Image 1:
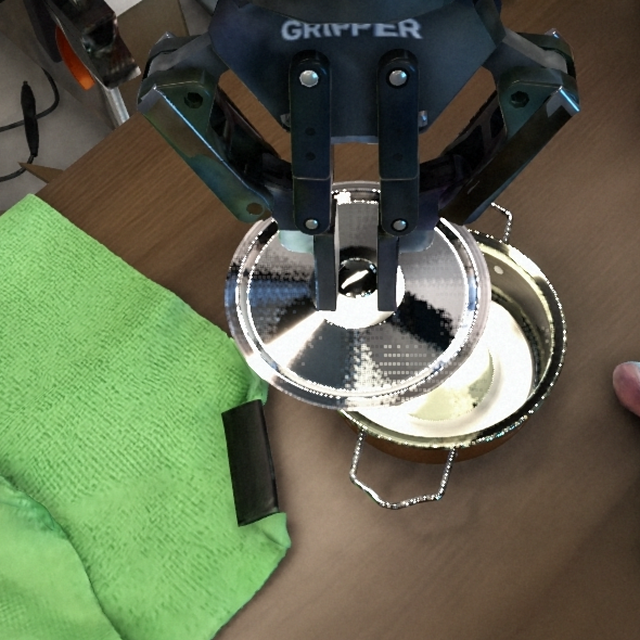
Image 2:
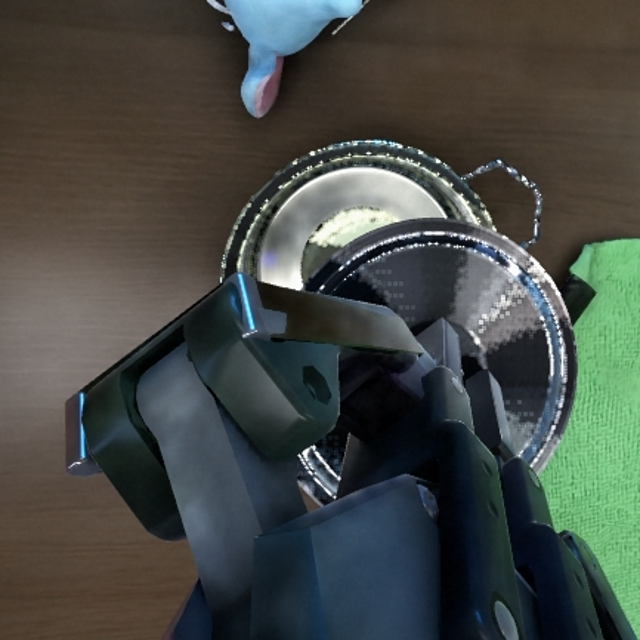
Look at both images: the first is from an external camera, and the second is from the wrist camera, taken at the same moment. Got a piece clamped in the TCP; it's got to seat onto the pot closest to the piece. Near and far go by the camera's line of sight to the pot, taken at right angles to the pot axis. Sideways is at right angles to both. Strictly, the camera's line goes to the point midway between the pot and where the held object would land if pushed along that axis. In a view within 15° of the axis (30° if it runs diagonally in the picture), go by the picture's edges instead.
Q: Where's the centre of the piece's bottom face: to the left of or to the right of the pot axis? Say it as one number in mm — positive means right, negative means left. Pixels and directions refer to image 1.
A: -29
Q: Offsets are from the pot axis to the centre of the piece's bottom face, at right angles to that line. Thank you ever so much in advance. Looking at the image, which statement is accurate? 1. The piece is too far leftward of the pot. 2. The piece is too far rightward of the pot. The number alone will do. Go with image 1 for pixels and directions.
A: 1
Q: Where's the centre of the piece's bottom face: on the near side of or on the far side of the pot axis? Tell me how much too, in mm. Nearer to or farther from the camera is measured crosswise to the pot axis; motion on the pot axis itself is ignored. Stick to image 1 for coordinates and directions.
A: far side, 3 mm
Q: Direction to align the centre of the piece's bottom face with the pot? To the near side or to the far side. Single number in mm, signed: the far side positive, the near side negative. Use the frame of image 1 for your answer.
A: -3
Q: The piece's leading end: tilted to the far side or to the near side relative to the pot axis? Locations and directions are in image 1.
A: far side
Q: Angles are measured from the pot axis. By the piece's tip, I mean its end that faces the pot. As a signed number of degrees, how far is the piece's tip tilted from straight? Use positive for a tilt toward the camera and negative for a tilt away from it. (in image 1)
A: -2°
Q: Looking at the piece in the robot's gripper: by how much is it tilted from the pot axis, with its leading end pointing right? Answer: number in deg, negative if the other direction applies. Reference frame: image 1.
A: -2
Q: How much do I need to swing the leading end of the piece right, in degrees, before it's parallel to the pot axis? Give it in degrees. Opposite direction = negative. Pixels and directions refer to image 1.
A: 2
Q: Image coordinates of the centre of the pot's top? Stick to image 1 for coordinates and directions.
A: (435,331)
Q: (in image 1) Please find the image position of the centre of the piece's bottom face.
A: (357,293)
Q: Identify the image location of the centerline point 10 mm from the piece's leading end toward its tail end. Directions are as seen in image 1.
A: (356,278)
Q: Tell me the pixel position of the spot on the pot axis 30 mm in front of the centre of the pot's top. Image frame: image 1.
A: (436,289)
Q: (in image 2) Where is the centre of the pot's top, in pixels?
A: (369,282)
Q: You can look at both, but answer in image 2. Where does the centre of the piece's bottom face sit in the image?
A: (430,373)
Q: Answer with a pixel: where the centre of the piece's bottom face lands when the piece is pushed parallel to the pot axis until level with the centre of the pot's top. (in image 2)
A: (416,347)
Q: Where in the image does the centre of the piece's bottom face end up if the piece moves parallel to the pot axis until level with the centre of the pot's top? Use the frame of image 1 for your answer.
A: (360,327)
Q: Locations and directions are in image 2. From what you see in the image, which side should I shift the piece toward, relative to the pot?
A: The left
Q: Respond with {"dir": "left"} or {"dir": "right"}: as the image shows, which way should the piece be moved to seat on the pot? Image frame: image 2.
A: {"dir": "left"}
